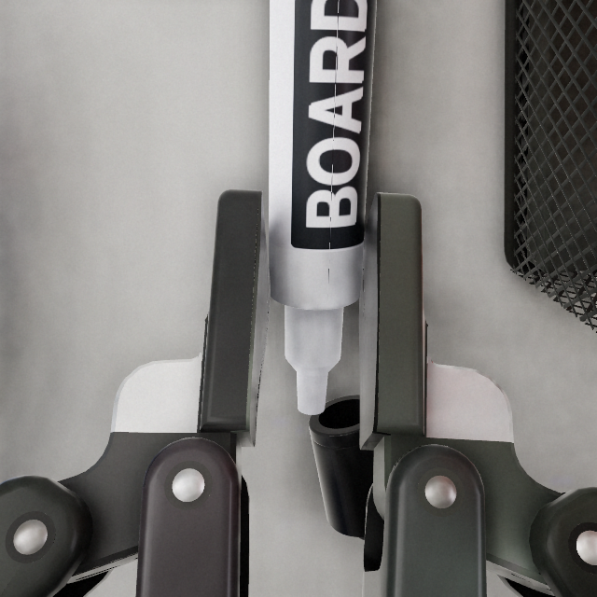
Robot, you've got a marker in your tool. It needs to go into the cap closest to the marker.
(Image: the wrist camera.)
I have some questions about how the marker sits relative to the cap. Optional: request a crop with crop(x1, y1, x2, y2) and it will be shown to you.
crop(210, 200, 440, 430)
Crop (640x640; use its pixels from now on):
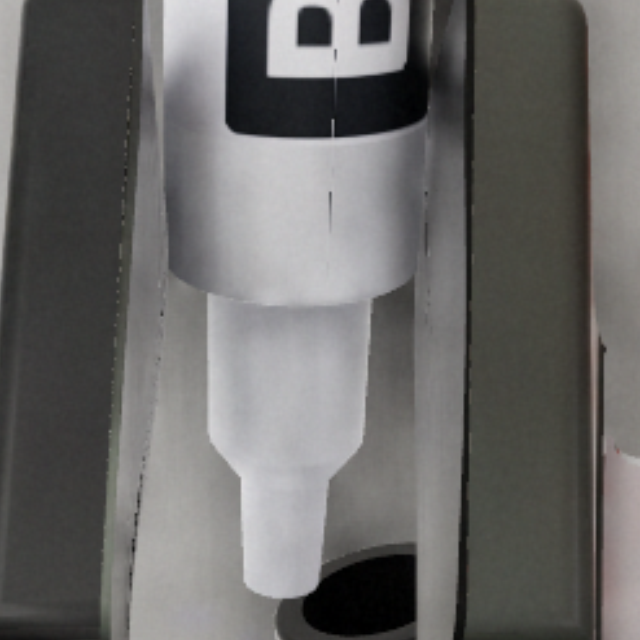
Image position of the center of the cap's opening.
(376, 594)
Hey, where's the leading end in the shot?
(281, 592)
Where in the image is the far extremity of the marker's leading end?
(277, 573)
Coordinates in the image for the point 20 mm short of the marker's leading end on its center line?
(289, 323)
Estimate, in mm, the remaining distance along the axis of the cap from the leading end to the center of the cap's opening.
3.2 mm
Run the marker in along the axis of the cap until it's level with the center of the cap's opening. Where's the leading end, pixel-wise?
(292, 632)
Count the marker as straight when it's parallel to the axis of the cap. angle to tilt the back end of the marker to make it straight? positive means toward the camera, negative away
-2°
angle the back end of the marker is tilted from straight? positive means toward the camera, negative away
+2°
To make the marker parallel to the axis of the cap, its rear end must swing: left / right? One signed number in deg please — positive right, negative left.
-15
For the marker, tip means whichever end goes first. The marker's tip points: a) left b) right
a
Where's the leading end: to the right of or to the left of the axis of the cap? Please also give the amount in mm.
6.5 mm left
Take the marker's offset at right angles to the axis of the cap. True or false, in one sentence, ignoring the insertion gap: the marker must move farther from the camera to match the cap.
True, it must move farther from the camera.
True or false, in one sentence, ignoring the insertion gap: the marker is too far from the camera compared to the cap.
False, it is not too far from the camera.
